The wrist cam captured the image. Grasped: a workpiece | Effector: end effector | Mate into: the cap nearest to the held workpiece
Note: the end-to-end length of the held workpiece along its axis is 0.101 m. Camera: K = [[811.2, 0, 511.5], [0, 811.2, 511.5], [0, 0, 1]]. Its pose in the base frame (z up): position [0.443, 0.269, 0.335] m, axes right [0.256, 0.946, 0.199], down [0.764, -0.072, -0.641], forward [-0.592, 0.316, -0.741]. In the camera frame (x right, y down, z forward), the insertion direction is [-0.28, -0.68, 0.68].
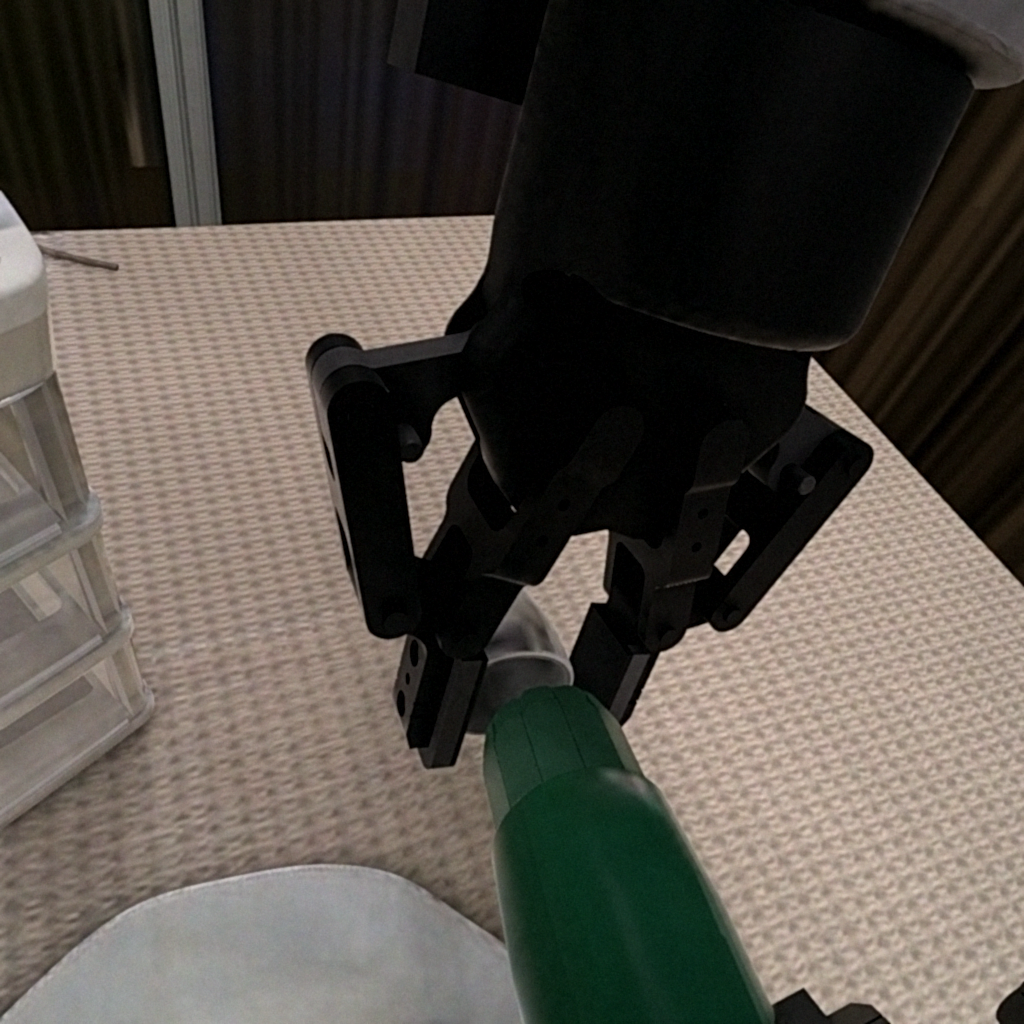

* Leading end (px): (546, 735)
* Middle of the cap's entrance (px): (506, 696)
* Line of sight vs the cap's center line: 59 degrees
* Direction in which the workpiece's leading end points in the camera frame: [-0.19, -0.41, 0.89]
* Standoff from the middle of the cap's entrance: 24.9 mm
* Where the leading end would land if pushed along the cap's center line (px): (516, 650)
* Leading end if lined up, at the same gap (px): (533, 779)
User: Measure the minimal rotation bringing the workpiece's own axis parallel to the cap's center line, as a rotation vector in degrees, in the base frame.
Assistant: [-1, 19, 7]
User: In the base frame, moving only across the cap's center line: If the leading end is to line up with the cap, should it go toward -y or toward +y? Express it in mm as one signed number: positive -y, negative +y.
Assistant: -1.0
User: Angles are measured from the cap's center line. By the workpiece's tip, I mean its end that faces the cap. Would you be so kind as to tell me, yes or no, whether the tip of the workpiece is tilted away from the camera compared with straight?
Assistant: Yes
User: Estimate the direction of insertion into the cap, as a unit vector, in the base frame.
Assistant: [-0.99, 0.00, -0.12]
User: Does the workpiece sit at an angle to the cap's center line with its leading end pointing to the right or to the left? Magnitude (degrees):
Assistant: 0 degrees
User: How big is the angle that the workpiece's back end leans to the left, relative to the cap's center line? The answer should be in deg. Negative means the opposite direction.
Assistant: 0
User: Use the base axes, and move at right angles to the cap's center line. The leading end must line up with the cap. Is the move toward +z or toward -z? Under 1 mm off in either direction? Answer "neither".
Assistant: -z
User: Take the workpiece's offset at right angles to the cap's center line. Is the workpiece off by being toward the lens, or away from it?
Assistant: Toward the lens, 19.9 mm.
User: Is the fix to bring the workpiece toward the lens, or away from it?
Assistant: Away from the lens, 19.9 mm.
